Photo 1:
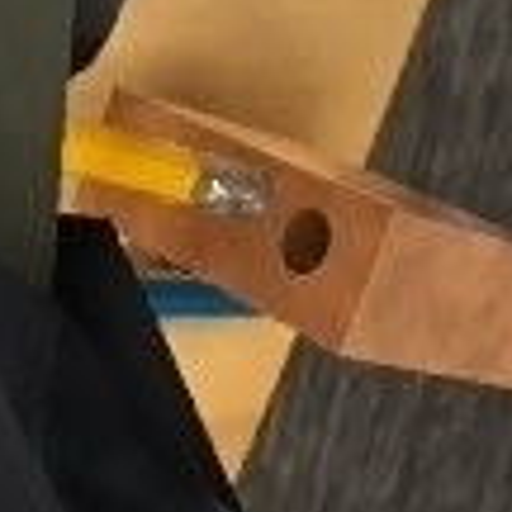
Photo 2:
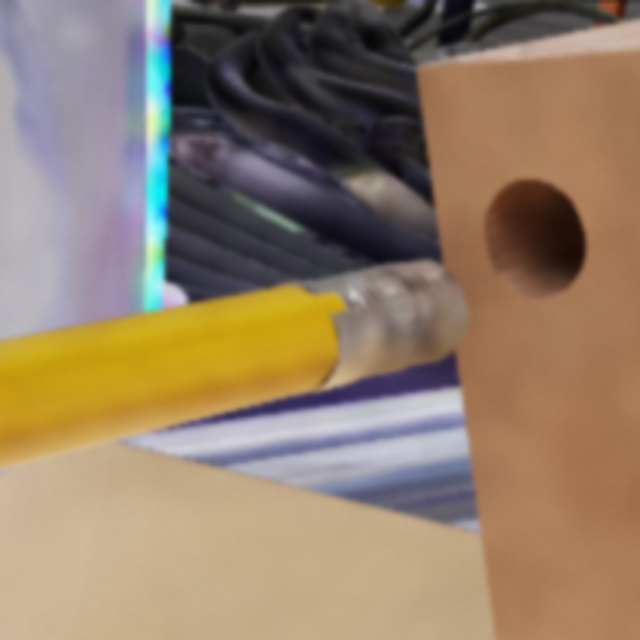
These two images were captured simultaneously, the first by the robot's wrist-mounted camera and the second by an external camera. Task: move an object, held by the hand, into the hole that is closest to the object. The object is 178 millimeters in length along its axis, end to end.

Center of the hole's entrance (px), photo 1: (305, 241)
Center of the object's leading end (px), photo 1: (250, 194)
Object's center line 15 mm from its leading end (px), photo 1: (177, 174)
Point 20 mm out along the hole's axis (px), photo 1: (204, 215)
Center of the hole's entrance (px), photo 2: (533, 238)
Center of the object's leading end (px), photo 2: (425, 311)
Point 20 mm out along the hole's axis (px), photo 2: (380, 290)
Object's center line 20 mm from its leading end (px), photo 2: (251, 349)
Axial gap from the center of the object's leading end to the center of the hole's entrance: 10 mm
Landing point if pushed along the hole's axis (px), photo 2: (498, 284)
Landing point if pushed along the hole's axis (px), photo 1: (299, 208)
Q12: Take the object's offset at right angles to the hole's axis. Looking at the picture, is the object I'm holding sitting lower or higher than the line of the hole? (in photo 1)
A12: higher
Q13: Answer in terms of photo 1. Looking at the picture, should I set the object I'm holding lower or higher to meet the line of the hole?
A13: lower
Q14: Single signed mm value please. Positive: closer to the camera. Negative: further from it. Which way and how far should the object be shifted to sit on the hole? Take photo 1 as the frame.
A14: 3
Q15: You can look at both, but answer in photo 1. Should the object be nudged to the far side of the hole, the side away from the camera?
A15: No
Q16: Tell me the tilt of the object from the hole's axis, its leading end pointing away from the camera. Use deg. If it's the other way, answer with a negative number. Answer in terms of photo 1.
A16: 4
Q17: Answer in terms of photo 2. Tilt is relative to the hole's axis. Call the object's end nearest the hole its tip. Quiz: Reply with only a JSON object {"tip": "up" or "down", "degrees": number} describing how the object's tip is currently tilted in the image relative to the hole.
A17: {"tip": "down", "degrees": 4}
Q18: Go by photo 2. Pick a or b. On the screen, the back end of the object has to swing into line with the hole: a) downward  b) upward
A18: a
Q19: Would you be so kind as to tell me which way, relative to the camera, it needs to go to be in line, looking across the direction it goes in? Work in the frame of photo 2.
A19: Toward the camera
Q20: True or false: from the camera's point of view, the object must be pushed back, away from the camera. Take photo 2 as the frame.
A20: False
